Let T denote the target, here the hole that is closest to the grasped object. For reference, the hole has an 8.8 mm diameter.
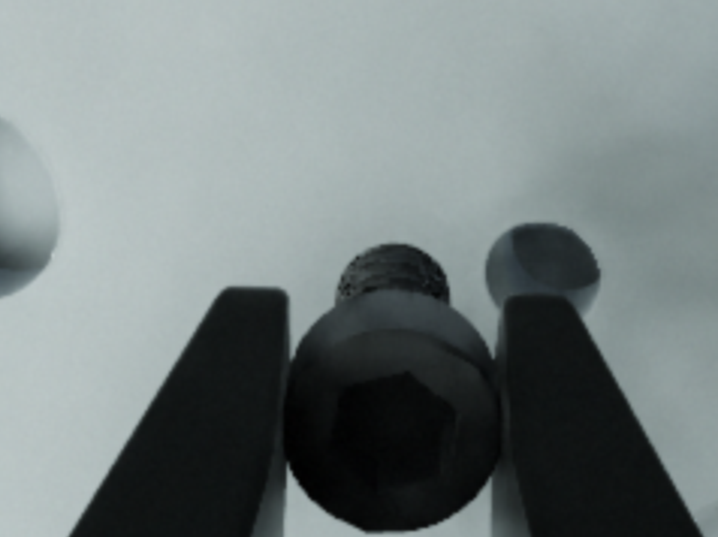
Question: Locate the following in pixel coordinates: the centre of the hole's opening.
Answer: (542,277)
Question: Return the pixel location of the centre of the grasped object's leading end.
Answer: (393,295)
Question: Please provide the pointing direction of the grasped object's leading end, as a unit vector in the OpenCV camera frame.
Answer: [-0.03, -0.24, 0.97]
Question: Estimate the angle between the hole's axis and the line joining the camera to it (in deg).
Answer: 23°
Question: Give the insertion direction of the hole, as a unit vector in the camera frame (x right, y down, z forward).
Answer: [0.24, -0.30, 0.92]
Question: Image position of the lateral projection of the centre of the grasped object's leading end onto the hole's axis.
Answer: (510,332)
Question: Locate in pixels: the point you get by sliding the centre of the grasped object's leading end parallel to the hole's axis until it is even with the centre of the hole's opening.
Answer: (433,244)
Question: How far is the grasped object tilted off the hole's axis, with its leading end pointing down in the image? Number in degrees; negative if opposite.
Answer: 4
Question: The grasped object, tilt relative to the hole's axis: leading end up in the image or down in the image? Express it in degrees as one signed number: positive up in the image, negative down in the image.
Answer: -4
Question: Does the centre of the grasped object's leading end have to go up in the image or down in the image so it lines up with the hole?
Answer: Down
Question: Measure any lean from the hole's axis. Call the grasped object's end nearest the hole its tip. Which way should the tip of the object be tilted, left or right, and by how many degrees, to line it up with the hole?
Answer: Right, 15 degrees
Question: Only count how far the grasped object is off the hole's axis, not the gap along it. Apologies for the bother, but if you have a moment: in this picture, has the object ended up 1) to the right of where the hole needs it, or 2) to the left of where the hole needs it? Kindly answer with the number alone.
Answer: 2
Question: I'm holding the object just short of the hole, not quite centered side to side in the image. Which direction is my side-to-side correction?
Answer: Rightward.
